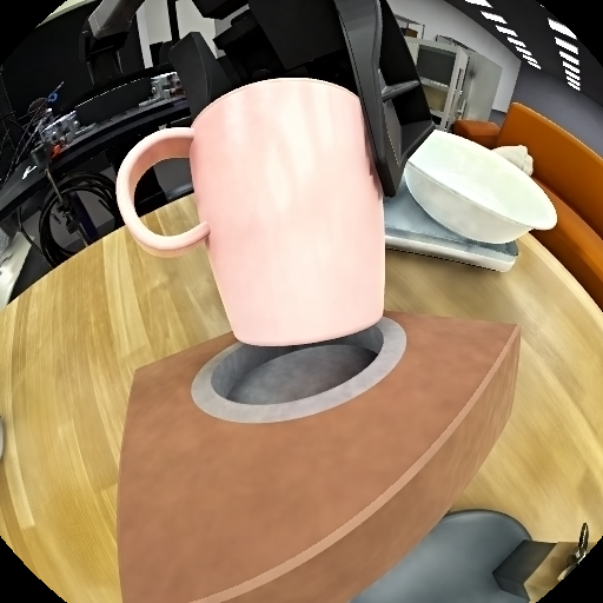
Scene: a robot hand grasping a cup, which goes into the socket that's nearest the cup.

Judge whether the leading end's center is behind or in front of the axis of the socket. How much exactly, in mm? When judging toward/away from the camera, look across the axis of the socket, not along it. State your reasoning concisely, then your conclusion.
Leading end at (309, 325), socket at (294, 351)
Gap along the axis ≈ 4.7 mm
Pushed straight in, it lands at (312, 338)
Its miss has a component of 7.5 px away from the viewer
Scale that way ≈ 1.16 px/mm
Offset = 7.5 / 1.16 = 6.5 mm
Final answer: 6.5 mm behind
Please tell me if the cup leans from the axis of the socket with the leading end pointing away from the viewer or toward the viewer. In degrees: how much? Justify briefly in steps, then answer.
Leading end at (309, 325)
50 mm back along its center line: (285, 175)
If it were straight, that would be at (268, 173)
The difference has a component of 4.7 px away from the viewer
At about 0.85 px/mm, that's 4.7 / 0.85 = 5.5 mm
Its rear end leans asin(5.5 / 50) = 6° that way, so its leading end points toward the viewer
Final answer: 6° toward
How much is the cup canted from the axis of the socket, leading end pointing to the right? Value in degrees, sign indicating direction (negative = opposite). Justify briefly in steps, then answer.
Leading end at (309, 325)
50 mm back along its center line: (285, 175)
If it were straight, that would be at (268, 173)
The difference has a component of 17.6 px to the right
At about 3.14 px/mm, that's 17.6 / 3.14 = 5.6 mm
Its rear end leans asin(5.6 / 50) = 6° that way, so its leading end points to the left
Final answer: -6
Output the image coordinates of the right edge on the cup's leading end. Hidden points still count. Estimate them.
(378, 313)
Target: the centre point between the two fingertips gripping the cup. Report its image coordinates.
(282, 203)
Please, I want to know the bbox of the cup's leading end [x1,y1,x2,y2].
[236, 310, 383, 348]
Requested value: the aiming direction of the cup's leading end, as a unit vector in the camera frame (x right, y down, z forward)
[0.15, 0.98, 0.10]
